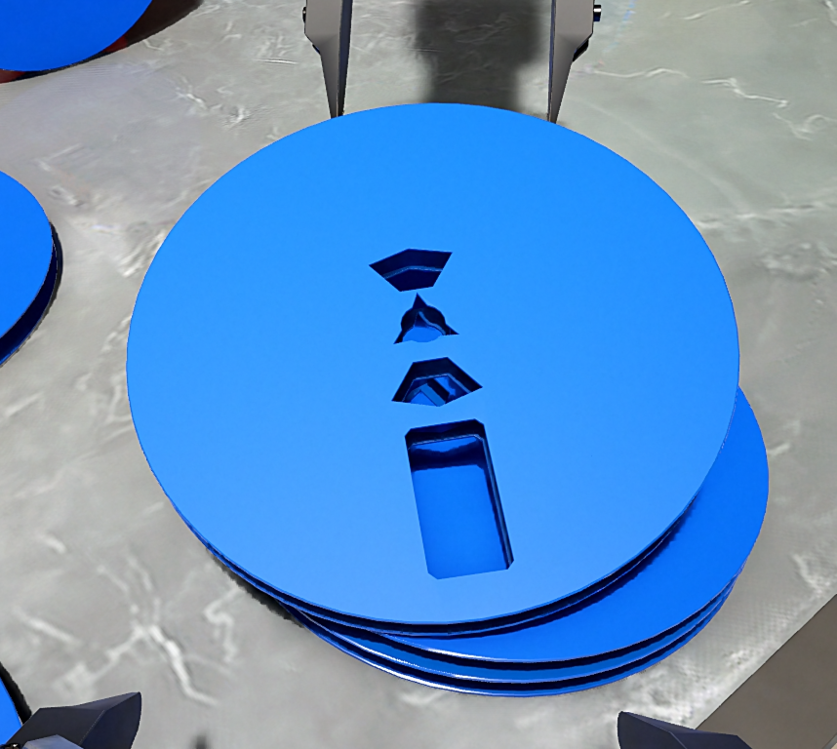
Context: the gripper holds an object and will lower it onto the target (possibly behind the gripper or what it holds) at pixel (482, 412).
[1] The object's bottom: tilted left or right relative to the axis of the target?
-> Right
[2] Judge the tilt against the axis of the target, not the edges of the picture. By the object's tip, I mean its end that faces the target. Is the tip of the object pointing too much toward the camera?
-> No
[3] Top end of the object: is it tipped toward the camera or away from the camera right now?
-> toward
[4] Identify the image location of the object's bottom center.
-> [423, 344]
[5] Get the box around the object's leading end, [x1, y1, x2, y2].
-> [136, 127, 729, 634]
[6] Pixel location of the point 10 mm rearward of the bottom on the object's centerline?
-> [423, 326]
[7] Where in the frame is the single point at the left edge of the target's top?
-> [215, 372]
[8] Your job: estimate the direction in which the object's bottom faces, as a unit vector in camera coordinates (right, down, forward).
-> [0.09, 0.50, 0.86]
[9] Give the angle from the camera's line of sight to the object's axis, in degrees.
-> 31.6°
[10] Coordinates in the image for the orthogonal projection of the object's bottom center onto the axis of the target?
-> [493, 348]
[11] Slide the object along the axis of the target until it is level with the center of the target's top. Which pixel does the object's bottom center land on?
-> [416, 407]
